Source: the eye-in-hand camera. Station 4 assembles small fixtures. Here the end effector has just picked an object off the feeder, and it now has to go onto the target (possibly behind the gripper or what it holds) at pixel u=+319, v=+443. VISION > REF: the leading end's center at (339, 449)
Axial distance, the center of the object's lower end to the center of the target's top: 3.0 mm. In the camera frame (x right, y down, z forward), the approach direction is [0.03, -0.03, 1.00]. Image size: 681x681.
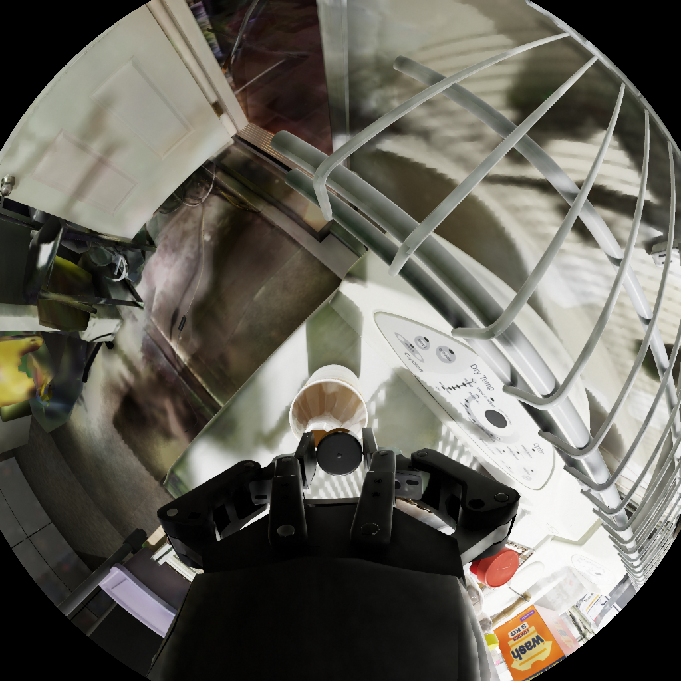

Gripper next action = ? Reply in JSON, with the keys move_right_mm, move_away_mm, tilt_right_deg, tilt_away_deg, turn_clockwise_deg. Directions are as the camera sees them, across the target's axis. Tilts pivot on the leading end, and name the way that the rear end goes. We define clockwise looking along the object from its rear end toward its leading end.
{"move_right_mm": -14.1, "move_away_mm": -0.5, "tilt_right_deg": 3, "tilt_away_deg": 9, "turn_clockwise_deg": 0}
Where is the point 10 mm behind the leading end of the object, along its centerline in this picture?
(338, 453)
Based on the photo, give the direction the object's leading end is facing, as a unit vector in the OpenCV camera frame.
[0.05, 0.14, 0.99]
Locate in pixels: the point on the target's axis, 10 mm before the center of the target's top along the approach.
(317, 449)
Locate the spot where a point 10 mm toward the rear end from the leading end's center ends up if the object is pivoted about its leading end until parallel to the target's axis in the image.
(339, 456)
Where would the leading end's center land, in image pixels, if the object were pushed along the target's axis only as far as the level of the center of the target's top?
(340, 447)
